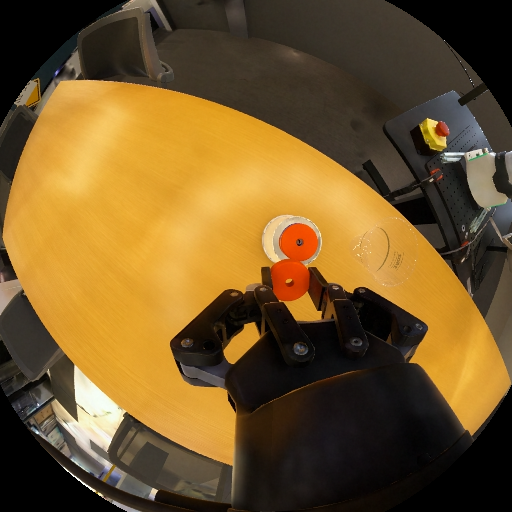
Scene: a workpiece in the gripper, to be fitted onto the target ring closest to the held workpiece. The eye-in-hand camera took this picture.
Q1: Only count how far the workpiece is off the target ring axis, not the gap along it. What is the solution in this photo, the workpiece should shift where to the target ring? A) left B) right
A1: B

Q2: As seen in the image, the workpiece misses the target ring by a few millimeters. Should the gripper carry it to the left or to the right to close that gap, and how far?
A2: To the right, 13.6 mm

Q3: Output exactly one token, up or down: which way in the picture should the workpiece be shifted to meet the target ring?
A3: up

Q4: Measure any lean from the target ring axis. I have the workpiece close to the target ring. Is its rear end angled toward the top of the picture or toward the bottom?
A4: Bottom
